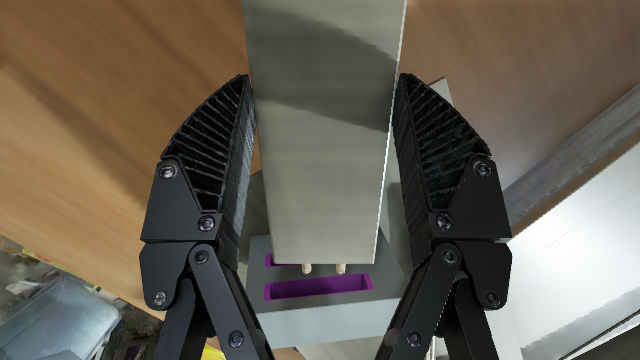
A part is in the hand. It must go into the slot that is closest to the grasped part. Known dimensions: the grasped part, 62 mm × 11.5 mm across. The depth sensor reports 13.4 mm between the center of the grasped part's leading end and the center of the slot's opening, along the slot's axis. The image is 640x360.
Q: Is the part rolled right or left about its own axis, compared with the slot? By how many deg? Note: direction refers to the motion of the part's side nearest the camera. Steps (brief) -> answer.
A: Across its leading end, its midline runs from [302, 270] to [345, 270]
Matched to the slot, that would run from [302, 273] to [344, 268]
So it's rolled about 8° left
Answer: Left, 8°
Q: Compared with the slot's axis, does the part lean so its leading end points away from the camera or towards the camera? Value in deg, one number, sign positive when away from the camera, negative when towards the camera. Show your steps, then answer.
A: Leading end at [323, 270]
50 mm back along its center line: [323, 210]
If it were straight, that would be at [323, 204]
The difference has a component of 5.2 px towards the camera
At about 0.93 px/mm, that's 5.2 / 0.93 = 5.6 mm
Its rear end leans asin(5.6 / 50) = 6° that way, so its leading end points away from the camera
Answer: 6
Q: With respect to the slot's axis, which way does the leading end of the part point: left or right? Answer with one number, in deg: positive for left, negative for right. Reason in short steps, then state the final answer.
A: Leading end at [323, 270]
50 mm back along its center line: [323, 210]
If it were straight, that would be at [323, 204]
The difference has a component of 0.1 px right
At about 1.75 px/mm, that's 0.1 / 1.75 = 0.1 mm
Its rear end leans asin(0.1 / 50) = 0° that way
Answer: 0
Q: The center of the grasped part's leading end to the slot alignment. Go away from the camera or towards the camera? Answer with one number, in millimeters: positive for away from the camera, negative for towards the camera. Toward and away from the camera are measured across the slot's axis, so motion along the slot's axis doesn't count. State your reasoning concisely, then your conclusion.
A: Leading end at [323, 270], slot at [318, 286]
Gap along the axis ≈ 13.4 mm
Pushed straight in, it lands at [323, 285]
Its miss has a component of 0.3 px away from the camera
Scale that way ≈ 1.12 px/mm
Offset = 0.3 / 1.12 = 0.3 mm
Answer: -0.3
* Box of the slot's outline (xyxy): [269, 273, 368, 299]
